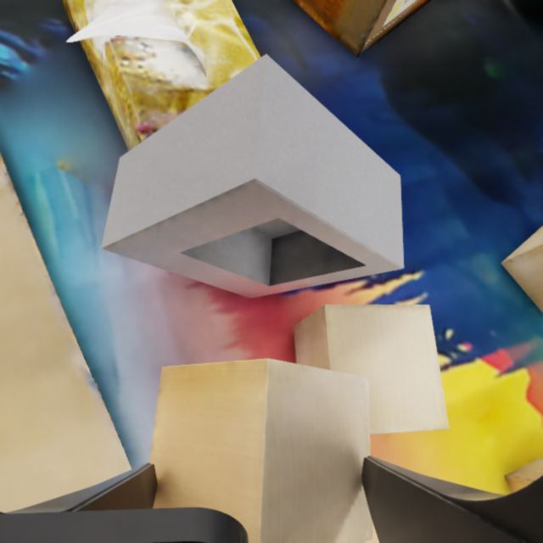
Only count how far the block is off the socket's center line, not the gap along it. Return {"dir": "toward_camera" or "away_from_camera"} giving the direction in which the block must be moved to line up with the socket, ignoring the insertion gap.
{"dir": "away_from_camera"}
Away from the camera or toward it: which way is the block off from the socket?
toward
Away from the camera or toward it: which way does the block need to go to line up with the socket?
away
